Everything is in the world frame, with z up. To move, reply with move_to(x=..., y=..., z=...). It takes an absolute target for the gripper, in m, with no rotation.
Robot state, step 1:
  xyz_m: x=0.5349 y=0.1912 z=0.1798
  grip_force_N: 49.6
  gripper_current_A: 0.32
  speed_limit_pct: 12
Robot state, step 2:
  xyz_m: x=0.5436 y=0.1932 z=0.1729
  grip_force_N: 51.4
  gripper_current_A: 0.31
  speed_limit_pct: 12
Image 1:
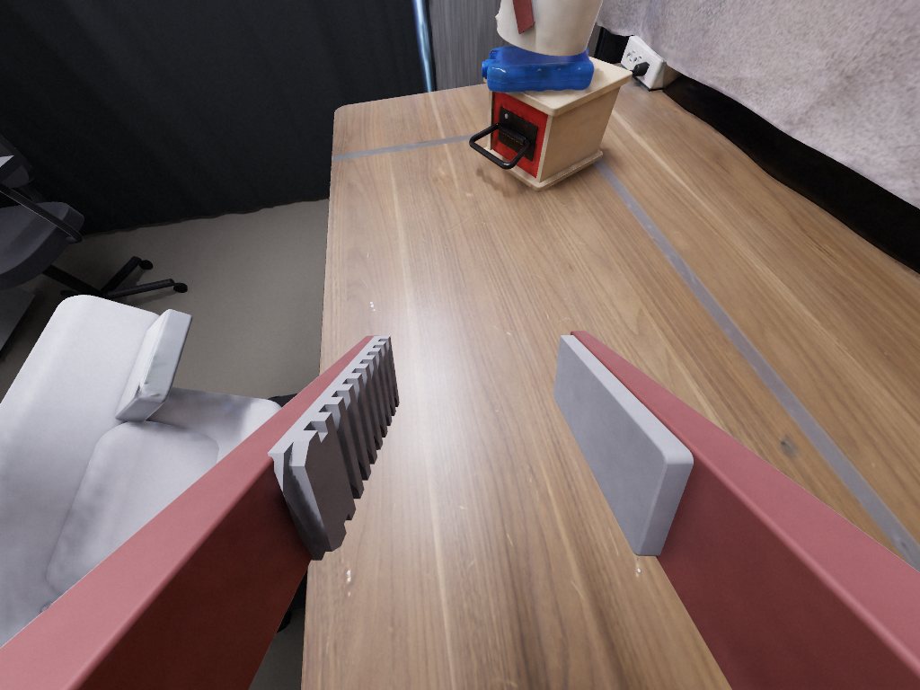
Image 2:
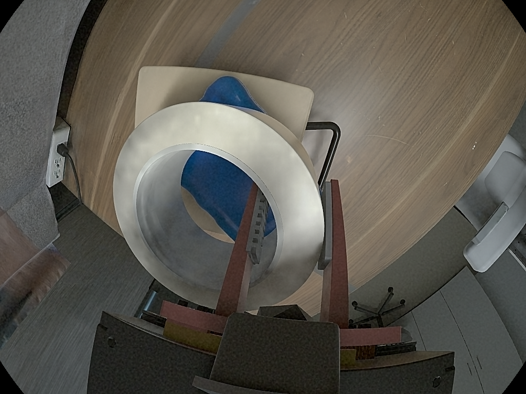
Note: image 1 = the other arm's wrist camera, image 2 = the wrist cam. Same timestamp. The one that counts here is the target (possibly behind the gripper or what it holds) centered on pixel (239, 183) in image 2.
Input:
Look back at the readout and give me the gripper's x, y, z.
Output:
x=0.5436 y=0.1932 z=0.1729
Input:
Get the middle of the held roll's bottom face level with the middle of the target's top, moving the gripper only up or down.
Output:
move_to(x=0.5436, y=0.1932, z=0.1586)
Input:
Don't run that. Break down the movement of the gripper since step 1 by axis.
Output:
x=0.0087 y=0.0020 z=-0.0069
